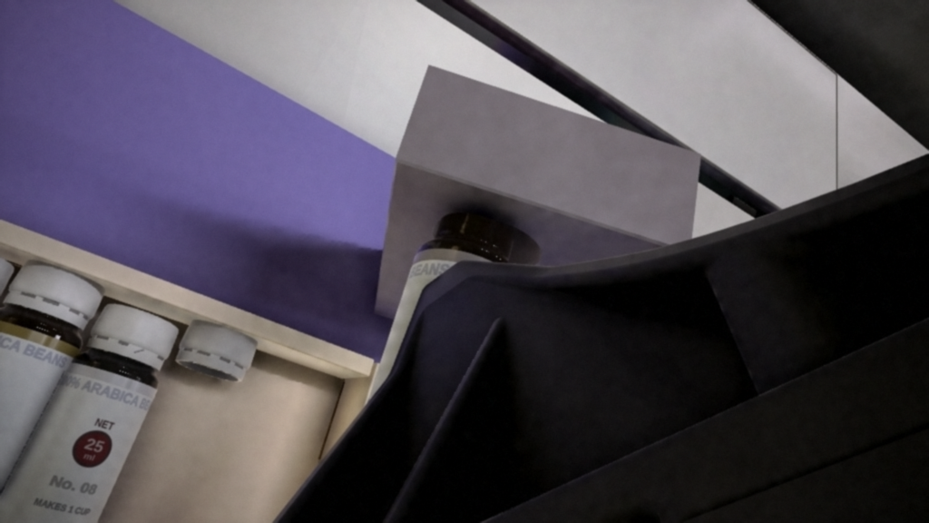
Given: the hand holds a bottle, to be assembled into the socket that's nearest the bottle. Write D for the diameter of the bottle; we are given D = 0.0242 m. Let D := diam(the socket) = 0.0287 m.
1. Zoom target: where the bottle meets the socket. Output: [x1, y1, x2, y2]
[330, 80, 580, 330]
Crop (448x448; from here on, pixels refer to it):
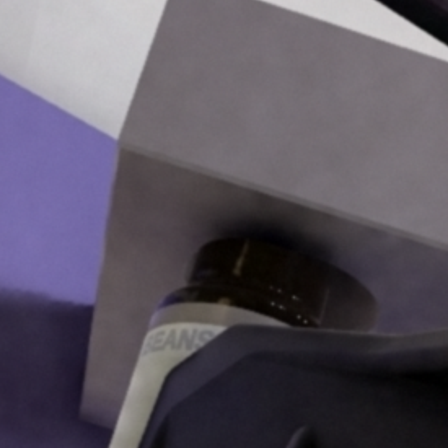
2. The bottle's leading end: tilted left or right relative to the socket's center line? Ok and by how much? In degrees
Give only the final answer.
Right, 1 degree
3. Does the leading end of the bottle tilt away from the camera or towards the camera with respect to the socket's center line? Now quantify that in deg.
0 degrees
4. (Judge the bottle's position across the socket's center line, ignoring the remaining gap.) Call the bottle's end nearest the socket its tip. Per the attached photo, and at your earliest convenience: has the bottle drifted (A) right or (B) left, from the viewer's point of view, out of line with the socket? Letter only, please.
B
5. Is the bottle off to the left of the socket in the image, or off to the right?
It's off to the left.
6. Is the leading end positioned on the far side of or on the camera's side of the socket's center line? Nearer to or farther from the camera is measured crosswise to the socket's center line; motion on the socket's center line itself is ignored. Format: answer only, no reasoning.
Camera's side
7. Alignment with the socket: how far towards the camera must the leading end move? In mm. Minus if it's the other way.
-11
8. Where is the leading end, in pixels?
(262, 274)
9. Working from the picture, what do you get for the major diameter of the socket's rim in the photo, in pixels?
201 px
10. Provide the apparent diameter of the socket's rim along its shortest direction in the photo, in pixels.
87 px
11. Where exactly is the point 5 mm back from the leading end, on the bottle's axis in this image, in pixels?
(252, 307)
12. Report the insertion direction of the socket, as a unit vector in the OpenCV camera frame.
[0.24, -0.88, 0.40]
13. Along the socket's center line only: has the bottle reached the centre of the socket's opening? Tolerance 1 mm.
No
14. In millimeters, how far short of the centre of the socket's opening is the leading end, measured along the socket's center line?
3 mm
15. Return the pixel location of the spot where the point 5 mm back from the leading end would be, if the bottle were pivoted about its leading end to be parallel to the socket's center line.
(253, 307)
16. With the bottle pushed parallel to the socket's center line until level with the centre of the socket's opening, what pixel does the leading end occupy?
(267, 255)
